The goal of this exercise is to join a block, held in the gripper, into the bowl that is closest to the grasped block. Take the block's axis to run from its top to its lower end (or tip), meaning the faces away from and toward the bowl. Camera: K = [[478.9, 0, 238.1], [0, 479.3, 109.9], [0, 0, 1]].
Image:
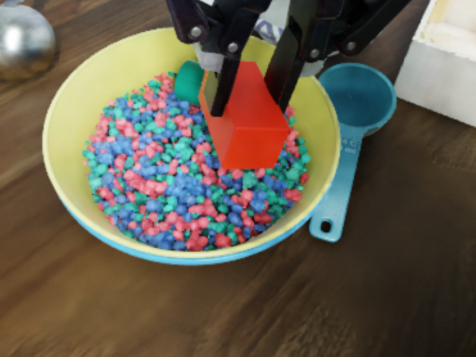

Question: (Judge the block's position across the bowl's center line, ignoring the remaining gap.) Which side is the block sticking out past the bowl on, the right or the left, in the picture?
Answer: right
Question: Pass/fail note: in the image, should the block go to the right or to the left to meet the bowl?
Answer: To the left
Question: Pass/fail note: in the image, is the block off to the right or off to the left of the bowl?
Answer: Off to the right
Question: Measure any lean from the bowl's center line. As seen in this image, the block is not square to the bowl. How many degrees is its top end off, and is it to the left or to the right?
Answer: 12 degrees, to the right
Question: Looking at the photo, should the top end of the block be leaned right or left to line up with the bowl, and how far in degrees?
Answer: Left, 12°
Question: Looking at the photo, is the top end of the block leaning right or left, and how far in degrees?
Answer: Right, 12°
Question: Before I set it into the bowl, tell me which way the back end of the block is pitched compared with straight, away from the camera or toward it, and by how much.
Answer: Away from the camera by 10°
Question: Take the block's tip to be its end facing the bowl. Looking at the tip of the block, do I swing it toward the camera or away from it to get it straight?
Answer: Away
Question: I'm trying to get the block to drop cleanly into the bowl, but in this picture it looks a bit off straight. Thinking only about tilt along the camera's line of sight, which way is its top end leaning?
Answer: Away from the camera
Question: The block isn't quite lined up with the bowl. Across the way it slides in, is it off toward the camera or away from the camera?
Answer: toward
